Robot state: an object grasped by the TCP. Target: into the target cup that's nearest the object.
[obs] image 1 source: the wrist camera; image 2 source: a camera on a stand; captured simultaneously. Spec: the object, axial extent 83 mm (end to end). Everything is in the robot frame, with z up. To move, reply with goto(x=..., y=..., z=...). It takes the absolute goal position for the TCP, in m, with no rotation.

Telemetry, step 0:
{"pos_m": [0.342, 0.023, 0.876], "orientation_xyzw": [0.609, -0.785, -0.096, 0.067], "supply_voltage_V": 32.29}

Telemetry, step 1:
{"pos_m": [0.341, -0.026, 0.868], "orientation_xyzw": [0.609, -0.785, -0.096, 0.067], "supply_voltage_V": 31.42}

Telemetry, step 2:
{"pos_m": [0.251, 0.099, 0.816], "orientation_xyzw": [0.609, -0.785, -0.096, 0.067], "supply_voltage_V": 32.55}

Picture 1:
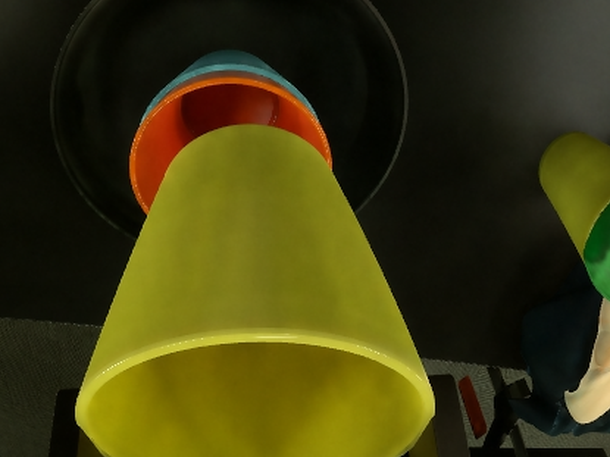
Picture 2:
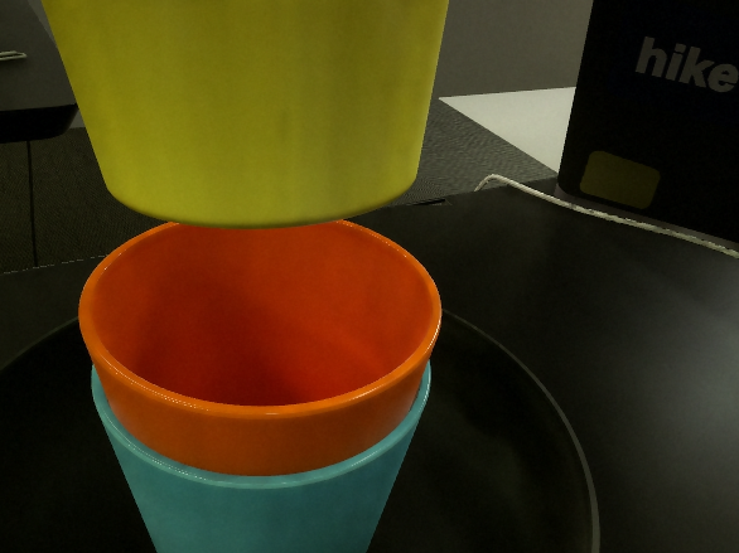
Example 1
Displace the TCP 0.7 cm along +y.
goto(x=0.251, y=0.106, z=0.816)
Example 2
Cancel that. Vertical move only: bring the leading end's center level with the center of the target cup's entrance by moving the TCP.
goto(x=0.251, y=0.099, z=0.784)
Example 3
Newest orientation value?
[0.609, -0.785, -0.096, 0.067]
